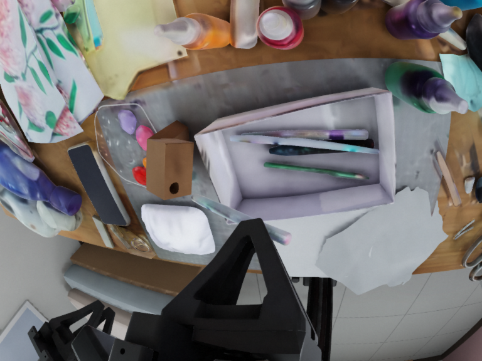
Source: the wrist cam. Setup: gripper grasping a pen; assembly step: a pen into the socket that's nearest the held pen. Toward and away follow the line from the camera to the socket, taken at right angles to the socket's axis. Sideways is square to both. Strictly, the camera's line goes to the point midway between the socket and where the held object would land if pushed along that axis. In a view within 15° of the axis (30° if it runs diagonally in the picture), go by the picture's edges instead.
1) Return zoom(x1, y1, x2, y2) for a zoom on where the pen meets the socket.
zoom(130, 150, 230, 250)
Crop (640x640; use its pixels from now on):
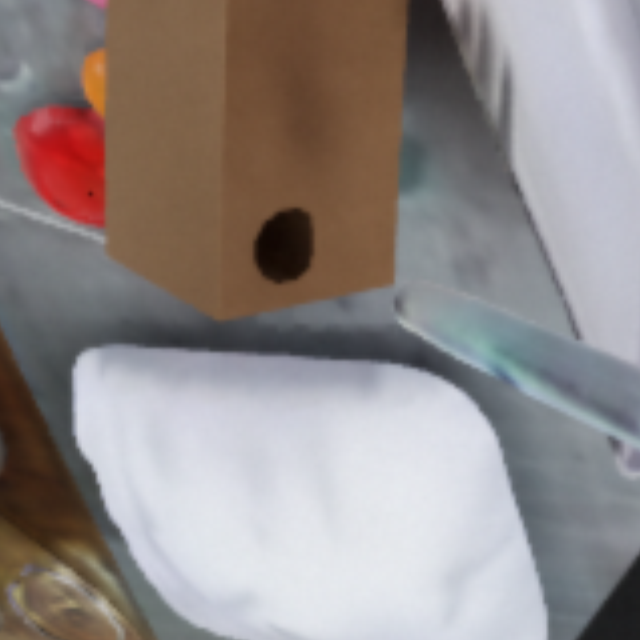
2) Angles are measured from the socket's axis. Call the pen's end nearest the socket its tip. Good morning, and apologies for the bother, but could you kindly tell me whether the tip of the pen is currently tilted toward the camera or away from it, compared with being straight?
Away
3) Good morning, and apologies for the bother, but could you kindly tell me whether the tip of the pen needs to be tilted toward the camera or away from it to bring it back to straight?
Toward
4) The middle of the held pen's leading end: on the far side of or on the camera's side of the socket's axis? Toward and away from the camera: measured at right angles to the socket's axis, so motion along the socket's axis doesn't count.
Far side
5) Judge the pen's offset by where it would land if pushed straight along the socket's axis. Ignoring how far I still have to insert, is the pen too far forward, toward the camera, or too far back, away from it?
It's too far back.
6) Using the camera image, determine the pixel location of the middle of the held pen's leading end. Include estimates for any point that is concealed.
(407, 299)
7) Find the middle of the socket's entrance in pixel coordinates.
(287, 246)
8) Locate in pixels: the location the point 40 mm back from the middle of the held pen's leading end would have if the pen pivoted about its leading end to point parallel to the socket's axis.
(621, 396)
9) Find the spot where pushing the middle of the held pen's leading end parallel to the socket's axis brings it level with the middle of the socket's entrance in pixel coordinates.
(303, 251)
